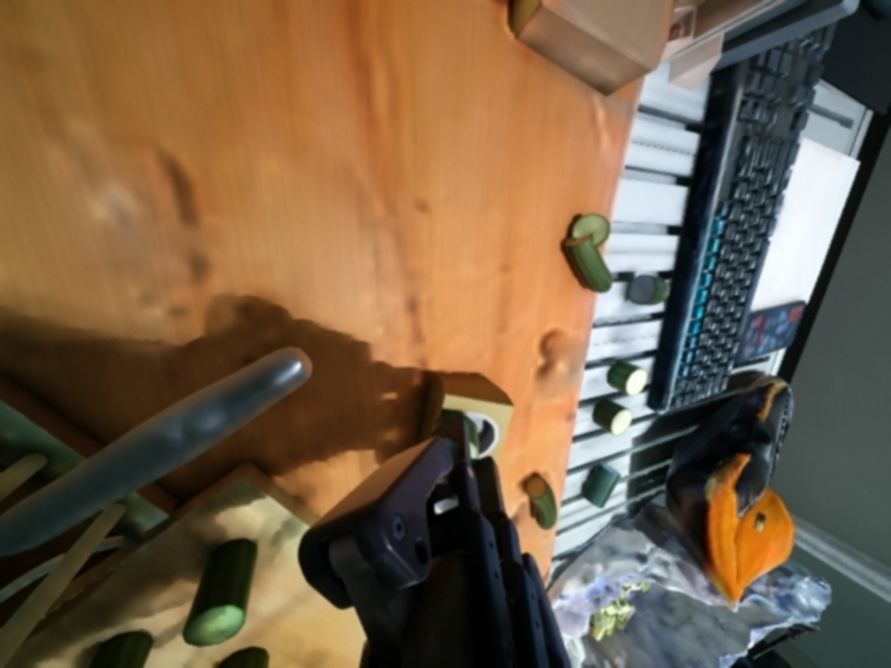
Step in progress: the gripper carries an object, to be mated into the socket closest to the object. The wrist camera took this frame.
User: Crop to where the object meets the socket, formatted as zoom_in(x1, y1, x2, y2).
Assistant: zoom_in(380, 350, 520, 490)
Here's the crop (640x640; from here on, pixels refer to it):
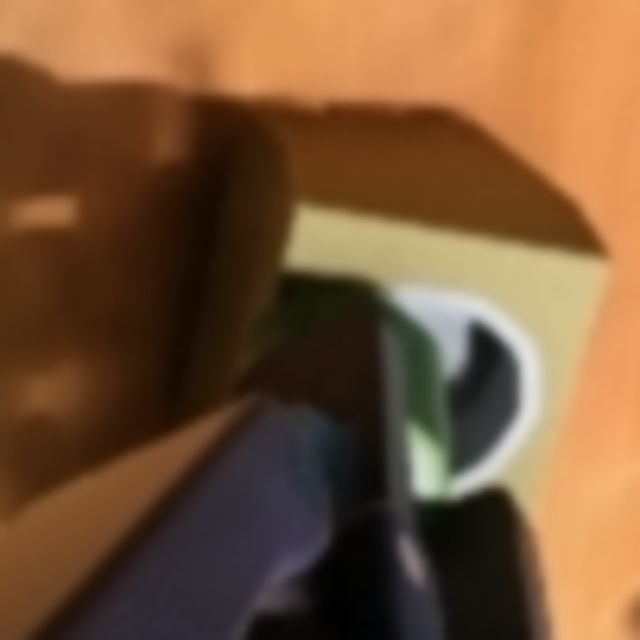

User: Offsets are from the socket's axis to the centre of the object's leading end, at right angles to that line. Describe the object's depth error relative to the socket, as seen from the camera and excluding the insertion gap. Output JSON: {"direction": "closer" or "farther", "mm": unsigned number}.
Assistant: {"direction": "closer", "mm": 9.6}

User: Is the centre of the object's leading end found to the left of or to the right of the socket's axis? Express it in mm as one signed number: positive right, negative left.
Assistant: -10.5

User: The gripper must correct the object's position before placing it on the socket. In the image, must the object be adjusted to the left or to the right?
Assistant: To the right

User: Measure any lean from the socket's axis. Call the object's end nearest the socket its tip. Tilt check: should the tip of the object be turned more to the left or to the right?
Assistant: left
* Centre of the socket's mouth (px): (417, 398)
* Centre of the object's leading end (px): (340, 376)
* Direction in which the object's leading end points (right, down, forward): [0.06, -0.32, 0.94]
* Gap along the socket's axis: 3.7 mm
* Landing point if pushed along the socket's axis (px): (337, 362)
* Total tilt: 9°
